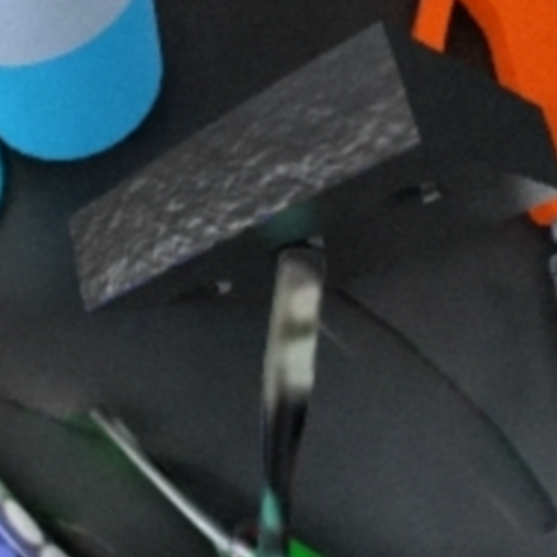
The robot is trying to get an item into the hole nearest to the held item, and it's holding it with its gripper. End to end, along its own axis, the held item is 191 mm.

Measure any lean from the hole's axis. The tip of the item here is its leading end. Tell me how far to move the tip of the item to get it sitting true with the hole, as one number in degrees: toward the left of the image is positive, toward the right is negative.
21.5°

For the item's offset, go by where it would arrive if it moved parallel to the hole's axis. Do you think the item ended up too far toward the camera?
Yes

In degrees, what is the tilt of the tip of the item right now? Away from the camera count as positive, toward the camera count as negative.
+3.9°
